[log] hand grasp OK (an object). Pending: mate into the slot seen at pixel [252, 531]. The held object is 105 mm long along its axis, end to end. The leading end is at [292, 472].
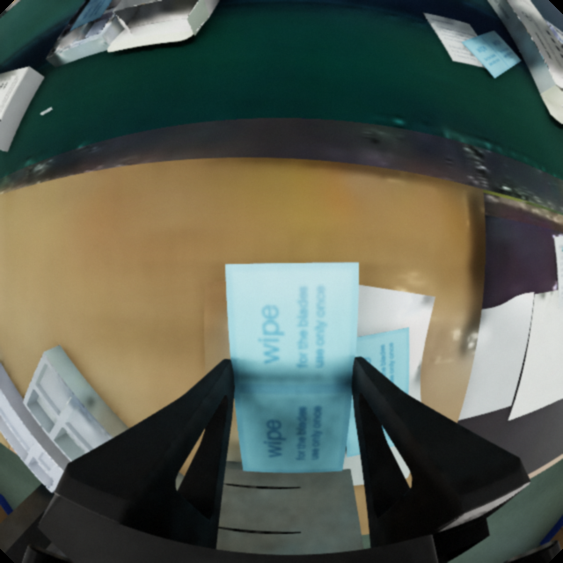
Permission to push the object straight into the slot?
No. Swing the object's rear end 2.1 degrees left and 9.7 degrees toward the camera, pivoting on its leading end. Move the object 25.3 mm left and 20.6 mm toward the camera. Then slide it straight in.
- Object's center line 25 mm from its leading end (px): [293, 438]
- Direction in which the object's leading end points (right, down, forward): [0.02, 0.99, 0.12]
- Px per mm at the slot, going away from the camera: 1.5
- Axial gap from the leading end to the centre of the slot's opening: 31.0 mm
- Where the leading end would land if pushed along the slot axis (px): [292, 497]
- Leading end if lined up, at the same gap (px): [245, 511]
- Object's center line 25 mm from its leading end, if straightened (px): [292, 444]
